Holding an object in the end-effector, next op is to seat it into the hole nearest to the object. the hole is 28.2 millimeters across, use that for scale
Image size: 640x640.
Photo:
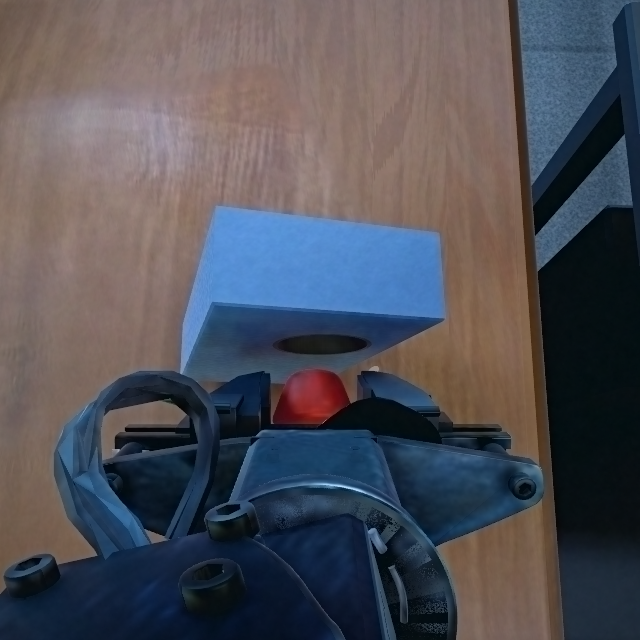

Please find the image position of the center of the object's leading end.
(314, 371)
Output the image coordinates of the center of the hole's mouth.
(322, 345)
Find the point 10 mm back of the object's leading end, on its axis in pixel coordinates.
(314, 402)
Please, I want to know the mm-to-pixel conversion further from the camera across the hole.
0.7
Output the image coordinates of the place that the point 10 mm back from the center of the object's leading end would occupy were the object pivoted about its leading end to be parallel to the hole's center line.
(314, 403)
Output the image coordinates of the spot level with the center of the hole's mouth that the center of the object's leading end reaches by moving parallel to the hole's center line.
(313, 350)
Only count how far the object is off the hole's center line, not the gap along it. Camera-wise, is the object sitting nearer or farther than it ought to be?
farther
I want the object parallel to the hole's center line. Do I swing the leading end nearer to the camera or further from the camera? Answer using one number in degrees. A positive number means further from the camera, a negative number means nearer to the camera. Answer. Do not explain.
-5
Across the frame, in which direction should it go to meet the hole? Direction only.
right
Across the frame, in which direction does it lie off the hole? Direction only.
left
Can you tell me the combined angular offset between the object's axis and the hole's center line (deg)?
5
